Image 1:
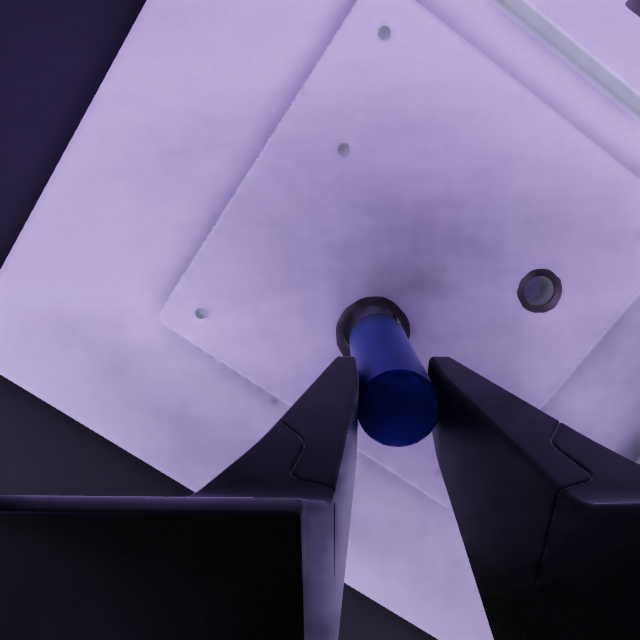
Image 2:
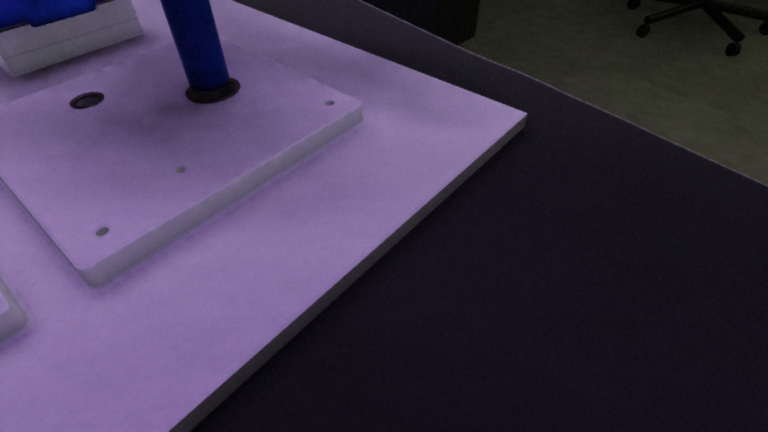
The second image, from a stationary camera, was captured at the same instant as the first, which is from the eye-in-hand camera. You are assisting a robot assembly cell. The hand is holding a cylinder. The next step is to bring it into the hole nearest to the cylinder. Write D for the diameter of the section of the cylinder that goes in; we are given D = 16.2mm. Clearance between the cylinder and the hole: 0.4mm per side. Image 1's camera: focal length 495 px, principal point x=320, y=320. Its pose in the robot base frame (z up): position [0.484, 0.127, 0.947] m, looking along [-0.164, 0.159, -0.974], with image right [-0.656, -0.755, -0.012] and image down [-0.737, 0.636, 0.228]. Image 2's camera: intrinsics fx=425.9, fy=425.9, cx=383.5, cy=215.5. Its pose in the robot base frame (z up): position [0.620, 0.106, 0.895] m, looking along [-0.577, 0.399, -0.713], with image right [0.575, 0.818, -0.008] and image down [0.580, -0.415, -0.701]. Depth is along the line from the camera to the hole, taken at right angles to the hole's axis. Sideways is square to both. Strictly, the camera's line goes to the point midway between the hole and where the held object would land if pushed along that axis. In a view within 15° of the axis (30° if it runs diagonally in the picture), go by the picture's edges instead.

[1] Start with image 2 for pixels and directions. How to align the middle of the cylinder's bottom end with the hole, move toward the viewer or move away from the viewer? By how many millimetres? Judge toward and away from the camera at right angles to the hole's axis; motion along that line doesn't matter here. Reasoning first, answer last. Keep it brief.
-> Image 2: leading end at x=210, y=83, hole at x=213, y=89
Image 1: leading end at x=377, y=340, hole at x=372, y=334
Let g be the gap along the axis, d the offset away from image 2's camera, and s the offset to the right in image 2
s ≈ -0.3 mm
In image 2 it looks 2.5 mm out along the axis: 0.89 g + 0.45 d = 2.5
In image 1 it looks 2.0 mm out along the axis: 0.27 g + 0.95 d + 0.16 s = 2.0
Solving: g = 2.0 mm, d = 1.6 mm
Final answer: 1.6 mm toward
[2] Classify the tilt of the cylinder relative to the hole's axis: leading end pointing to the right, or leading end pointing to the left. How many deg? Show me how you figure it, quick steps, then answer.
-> Leading end at x=210, y=83
30 mm back along its center line: x=187, y=7
If it were straight, that would be at x=185, y=7
The difference has a component of 1.4 px to the right
At about 2.9 px/mm, that's 1.4 / 2.9 = 0.5 mm
Its back end leans asin(0.5 / 30) = 1° that way, so its leading end points to the left
Final answer: 1° left
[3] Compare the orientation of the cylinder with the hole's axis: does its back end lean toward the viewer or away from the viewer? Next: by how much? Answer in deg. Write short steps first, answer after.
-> Leading end at x=210, y=83
30 mm back along its center line: x=187, y=7
If it were straight, that would be at x=185, y=7
The difference has a component of 0.3 px toward the viewer
At about 0.97 px/mm, that's 0.3 / 0.97 = 0.3 mm
Its back end leans asin(0.3 / 30) = 1° that way, so its leading end points away from the viewer
Final answer: 1° toward
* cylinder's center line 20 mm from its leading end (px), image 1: x=383, y=361
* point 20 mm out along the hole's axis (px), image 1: x=380, y=354
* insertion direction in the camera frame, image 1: [0.01, -0.23, 0.97]
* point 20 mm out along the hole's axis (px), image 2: x=197, y=41
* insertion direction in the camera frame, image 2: [0.01, 0.70, 0.71]
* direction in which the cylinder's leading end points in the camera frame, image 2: [-0.01, 0.70, 0.71]
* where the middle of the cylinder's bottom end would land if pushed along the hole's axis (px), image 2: x=211, y=87
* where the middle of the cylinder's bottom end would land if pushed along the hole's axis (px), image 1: x=376, y=338
